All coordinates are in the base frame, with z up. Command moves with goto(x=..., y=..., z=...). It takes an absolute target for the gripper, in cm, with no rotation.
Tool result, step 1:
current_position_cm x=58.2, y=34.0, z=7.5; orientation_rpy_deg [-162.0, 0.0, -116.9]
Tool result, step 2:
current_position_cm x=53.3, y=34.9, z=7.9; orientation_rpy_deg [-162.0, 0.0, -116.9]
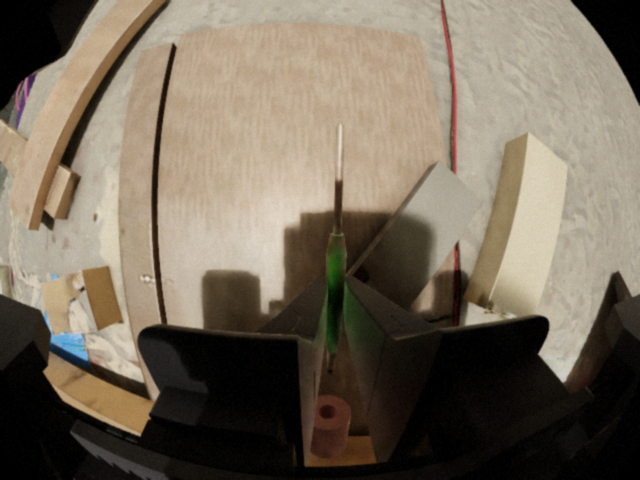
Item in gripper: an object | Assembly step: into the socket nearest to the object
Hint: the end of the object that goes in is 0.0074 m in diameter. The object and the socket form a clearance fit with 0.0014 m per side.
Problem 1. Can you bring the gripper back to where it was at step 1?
goto(x=58.2, y=34.0, z=7.5)
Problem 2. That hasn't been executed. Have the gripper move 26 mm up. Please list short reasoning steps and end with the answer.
Now at x=53.3, y=34.9, z=7.9
Move by x=0.0, y=0.0, z=2.6
x: 53.3 + 0.0 = 53.3
y: 34.9 + 0.0 = 34.9
z: 7.9 + 2.6 = 10.5
=> goto(x=53.3, y=34.9, z=10.5)
